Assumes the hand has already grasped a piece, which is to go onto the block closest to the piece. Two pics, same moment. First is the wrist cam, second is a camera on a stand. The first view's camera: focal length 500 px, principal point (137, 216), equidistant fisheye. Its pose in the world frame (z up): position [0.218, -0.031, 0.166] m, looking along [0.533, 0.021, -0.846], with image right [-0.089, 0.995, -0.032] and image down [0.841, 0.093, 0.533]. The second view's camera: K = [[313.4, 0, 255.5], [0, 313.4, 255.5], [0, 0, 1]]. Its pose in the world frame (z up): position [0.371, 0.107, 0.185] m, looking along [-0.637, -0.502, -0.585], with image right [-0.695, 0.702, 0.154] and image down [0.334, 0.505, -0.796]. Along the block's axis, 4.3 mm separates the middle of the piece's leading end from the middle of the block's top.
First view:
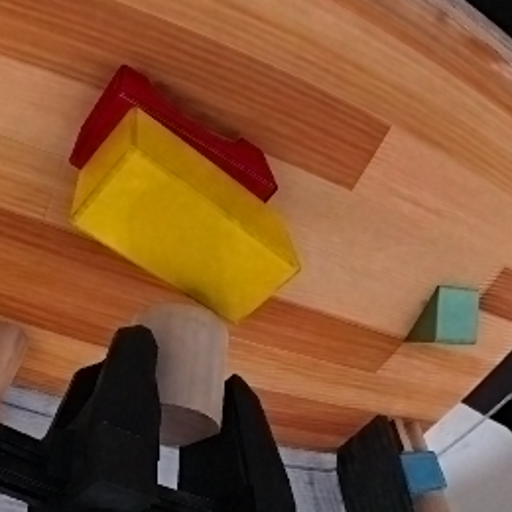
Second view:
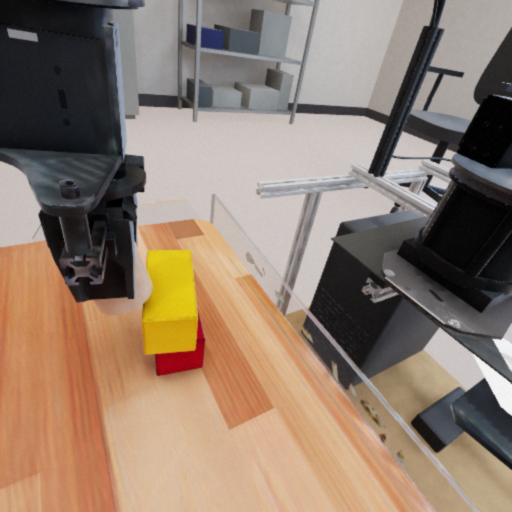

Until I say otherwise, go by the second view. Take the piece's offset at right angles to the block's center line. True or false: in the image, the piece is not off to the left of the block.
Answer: False
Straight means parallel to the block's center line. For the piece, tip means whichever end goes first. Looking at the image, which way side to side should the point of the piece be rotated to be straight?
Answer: Left
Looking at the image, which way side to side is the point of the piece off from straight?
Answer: Right
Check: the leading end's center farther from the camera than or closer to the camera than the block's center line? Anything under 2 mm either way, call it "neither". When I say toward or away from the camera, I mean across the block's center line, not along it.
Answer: Closer
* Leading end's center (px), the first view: (179, 332)
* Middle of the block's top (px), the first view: (191, 248)
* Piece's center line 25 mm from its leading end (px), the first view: (167, 409)
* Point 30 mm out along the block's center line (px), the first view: (198, 329)
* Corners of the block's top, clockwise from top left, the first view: (132, 144), (304, 270), (235, 328), (66, 223)
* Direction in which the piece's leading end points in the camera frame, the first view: [0.17, -0.68, 0.72]
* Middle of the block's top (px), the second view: (170, 279)
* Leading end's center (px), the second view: (124, 293)
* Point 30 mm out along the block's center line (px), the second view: (169, 236)
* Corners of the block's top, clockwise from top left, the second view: (146, 249), (191, 248), (198, 316), (141, 320)
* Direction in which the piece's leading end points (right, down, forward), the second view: [0.07, 0.77, 0.64]
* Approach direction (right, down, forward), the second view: [-0.15, 0.80, 0.59]
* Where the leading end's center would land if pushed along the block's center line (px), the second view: (125, 299)
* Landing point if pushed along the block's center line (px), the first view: (178, 322)
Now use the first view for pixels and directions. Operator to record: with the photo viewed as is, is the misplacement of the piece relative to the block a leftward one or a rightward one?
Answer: Leftward
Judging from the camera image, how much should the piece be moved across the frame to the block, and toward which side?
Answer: 4.9 mm toward the right
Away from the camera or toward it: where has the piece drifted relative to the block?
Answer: Away from it
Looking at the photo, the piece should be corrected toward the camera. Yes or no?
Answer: Yes
